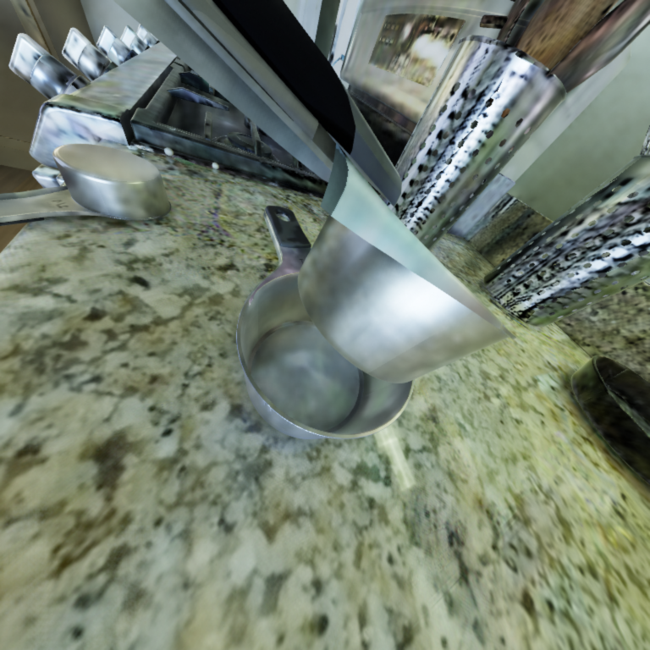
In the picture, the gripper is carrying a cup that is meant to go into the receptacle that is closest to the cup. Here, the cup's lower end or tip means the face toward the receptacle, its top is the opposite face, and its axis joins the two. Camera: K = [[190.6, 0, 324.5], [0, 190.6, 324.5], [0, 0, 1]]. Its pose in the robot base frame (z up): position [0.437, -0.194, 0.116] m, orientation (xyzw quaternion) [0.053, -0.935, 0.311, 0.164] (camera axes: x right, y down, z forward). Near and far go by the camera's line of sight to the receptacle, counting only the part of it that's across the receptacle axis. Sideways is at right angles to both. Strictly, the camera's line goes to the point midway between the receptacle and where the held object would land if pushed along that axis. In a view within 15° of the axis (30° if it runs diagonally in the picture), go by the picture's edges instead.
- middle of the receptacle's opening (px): [336, 333]
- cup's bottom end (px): [359, 316]
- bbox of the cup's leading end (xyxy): [295, 267, 411, 385]
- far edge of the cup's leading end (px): [370, 296]
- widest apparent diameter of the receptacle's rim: 185 px
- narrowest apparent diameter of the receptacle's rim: 145 px
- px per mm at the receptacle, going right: 2.1
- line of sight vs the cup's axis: 66 deg
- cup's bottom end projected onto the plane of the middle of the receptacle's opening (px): [347, 331]
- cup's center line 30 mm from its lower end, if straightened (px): [402, 262]
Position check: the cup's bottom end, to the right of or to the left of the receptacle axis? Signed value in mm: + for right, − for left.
3.7
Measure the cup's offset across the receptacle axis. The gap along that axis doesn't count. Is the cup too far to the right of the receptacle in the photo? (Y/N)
Y
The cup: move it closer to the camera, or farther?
Closer
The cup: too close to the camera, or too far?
Too far
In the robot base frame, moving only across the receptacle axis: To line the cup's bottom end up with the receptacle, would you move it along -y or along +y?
+y
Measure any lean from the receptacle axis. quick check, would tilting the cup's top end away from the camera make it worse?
yes
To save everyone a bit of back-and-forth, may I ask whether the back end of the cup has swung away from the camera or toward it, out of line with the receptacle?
Away
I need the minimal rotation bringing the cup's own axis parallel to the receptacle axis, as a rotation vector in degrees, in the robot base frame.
[-10, 16, 0]
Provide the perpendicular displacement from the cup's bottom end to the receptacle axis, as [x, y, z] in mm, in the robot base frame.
[5.9, 2.4, 0.0]
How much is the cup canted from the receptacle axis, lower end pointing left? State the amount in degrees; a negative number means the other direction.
8
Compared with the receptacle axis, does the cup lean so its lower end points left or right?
left
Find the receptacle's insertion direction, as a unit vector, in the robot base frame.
[0.00, 0.00, -1.00]
